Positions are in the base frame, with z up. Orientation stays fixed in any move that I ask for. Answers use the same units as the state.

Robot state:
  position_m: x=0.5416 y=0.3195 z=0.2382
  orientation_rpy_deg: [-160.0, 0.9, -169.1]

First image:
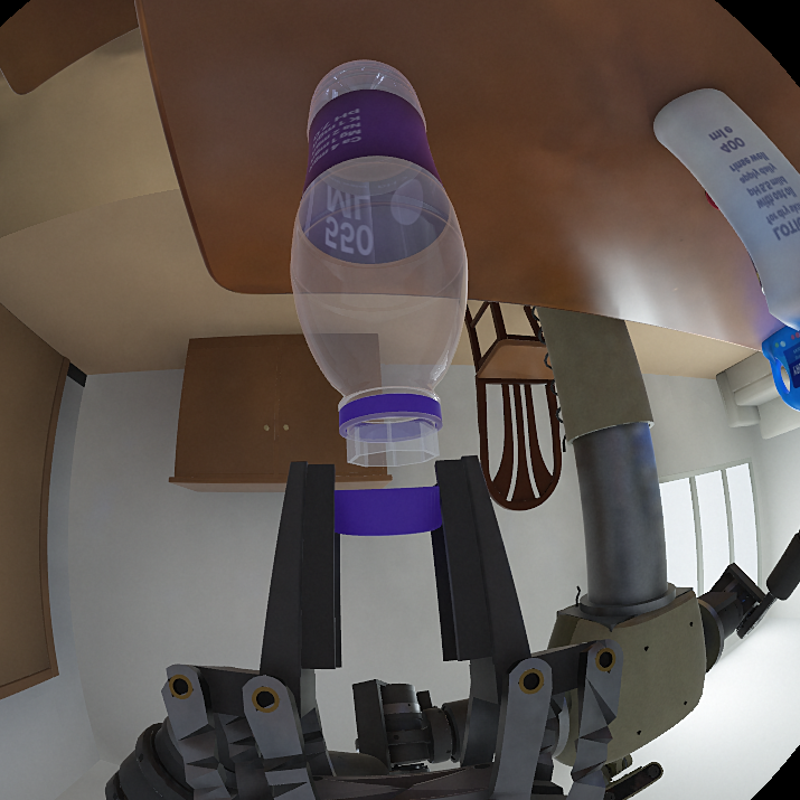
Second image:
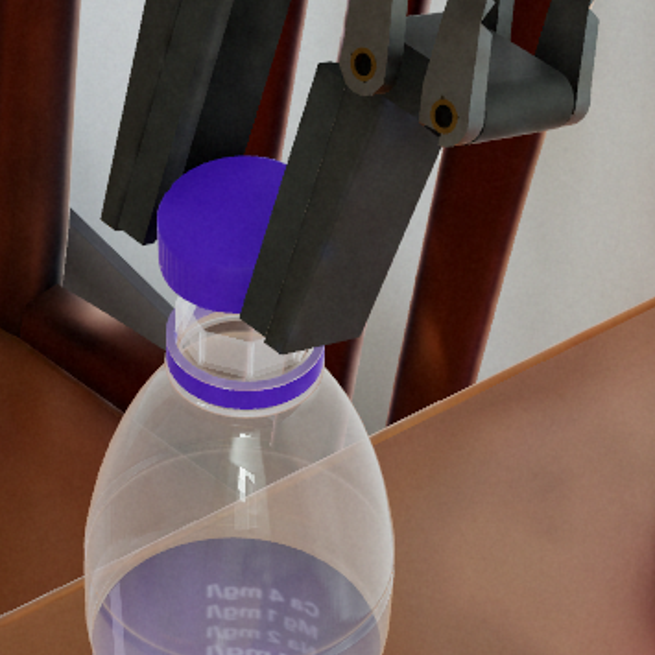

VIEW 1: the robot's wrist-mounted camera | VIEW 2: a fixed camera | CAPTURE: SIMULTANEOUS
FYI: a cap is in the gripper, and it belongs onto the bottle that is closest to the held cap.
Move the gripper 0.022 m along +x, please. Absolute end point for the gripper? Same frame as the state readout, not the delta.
x=0.5636 y=0.3195 z=0.2382
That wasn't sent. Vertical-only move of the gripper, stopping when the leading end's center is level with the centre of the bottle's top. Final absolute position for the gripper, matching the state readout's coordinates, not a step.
x=0.5416 y=0.3195 z=0.2294
